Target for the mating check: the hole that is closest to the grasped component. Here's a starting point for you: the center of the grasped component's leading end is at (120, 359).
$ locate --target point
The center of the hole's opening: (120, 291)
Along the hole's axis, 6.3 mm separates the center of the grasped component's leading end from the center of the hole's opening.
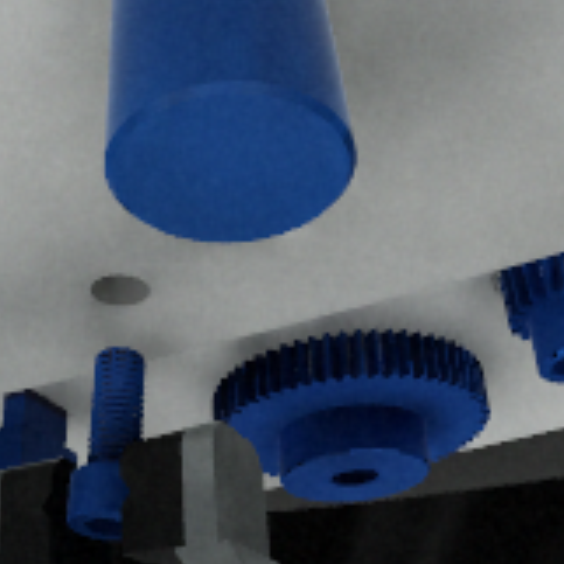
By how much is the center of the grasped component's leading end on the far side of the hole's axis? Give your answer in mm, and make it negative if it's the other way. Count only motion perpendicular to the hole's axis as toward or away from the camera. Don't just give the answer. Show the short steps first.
Leading end at (120, 359), hole at (120, 291)
Gap along the axis ≈ 6.3 mm
Pushed straight in, it lands at (121, 325)
Its miss has a component of 34.0 px away from the camera
Scale that way ≈ 3.2 px/mm
Offset = 34.0 / 3.2 = 10.6 mm
Answer: 10.6

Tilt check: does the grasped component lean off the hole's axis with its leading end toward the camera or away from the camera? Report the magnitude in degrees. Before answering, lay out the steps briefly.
Leading end at (120, 359)
20 mm back along its center line: (113, 475)
If it were straight, that would be at (117, 477)
The difference has a component of 2.1 px toward the camera
At about 2.23 px/mm, that's 2.1 / 2.23 = 0.9 mm
Its back end leans asin(0.9 / 20) = 3° that way, so its leading end points away from the camera
Answer: Away, 3°

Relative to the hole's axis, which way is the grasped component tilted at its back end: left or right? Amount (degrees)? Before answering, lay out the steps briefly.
Leading end at (120, 359)
20 mm back along its center line: (113, 475)
If it were straight, that would be at (117, 477)
The difference has a component of 3.6 px left
At about 6.69 px/mm, that's 3.6 / 6.69 = 0.5 mm
Its back end leans asin(0.5 / 20) = 1° that way, so its leading end points right
Answer: Left, 1°

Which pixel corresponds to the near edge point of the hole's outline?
(120, 275)

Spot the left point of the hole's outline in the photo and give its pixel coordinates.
(90, 290)

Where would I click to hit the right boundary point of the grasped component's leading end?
(146, 361)

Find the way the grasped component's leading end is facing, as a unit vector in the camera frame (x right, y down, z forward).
[0.07, -0.82, 0.57]

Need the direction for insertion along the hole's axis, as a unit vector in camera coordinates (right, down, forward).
[0.04, -0.84, 0.54]
